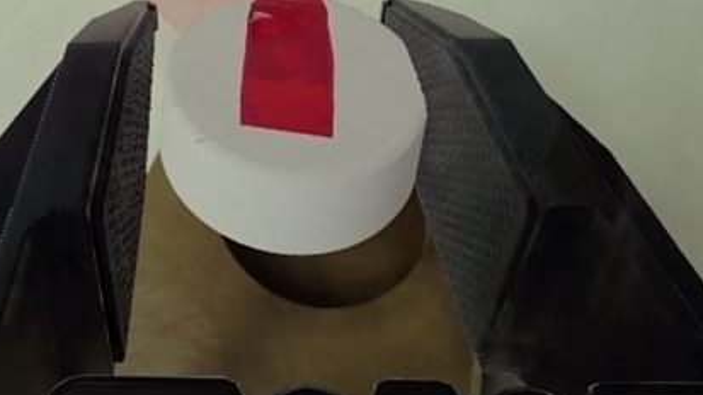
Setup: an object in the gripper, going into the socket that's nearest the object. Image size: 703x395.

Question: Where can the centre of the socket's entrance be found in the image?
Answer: x=321, y=189

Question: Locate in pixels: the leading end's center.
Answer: x=287, y=134

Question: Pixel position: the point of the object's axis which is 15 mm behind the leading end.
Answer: x=295, y=66

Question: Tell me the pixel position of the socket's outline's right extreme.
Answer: x=433, y=197

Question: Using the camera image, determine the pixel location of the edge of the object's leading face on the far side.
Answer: x=290, y=48

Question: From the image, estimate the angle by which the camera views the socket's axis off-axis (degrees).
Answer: 24°

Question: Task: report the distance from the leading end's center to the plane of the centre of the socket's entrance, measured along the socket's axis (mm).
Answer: 26.9 mm

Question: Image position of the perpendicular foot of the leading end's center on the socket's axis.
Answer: x=325, y=117

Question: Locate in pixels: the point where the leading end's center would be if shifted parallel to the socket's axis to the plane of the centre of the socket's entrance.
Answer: x=288, y=205

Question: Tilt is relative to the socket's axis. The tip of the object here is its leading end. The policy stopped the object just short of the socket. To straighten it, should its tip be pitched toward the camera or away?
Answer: Its tip should be pitched away from the camera.

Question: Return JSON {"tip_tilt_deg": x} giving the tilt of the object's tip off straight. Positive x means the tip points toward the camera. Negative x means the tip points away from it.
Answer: {"tip_tilt_deg": 12}

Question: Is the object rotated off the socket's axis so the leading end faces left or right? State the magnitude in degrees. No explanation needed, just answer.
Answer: Left, 5°

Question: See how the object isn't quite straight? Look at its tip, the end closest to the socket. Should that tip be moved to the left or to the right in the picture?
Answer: Right

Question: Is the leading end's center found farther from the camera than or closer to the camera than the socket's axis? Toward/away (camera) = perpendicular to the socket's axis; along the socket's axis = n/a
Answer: Closer

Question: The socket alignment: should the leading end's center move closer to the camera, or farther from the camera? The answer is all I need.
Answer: Farther
